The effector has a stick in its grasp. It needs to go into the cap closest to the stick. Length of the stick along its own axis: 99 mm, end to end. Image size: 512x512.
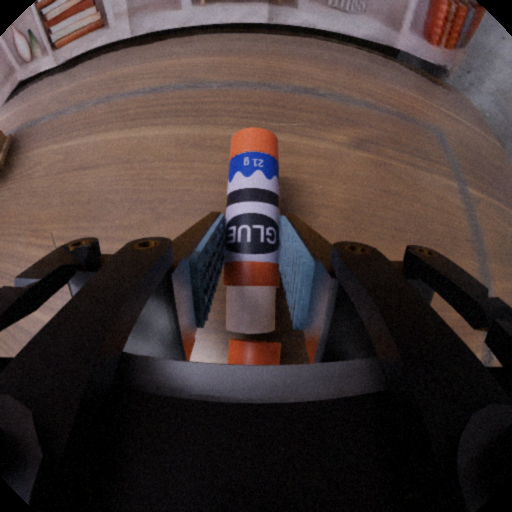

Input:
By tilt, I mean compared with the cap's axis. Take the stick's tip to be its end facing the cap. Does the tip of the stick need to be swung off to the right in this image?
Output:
No.

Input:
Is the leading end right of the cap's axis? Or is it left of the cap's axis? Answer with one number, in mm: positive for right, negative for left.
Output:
-3.0

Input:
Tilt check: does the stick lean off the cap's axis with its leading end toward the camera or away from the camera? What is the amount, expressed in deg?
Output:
12° away

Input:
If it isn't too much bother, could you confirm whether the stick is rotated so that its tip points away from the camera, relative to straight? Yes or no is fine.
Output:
Yes

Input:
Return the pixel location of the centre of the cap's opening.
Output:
(255, 341)

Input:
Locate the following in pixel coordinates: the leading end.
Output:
(250, 328)

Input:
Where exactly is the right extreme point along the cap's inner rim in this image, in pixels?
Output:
(278, 343)

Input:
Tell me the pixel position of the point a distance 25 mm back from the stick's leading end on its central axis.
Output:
(251, 276)

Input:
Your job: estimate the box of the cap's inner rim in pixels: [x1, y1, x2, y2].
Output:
[232, 339, 278, 343]

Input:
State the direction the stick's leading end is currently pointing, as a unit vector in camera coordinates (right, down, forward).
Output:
[-0.02, 0.99, -0.13]

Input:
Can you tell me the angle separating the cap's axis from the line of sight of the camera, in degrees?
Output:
88

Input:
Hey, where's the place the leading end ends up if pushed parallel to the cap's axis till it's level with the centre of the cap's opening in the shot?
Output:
(249, 341)

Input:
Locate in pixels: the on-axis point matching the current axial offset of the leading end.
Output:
(256, 329)
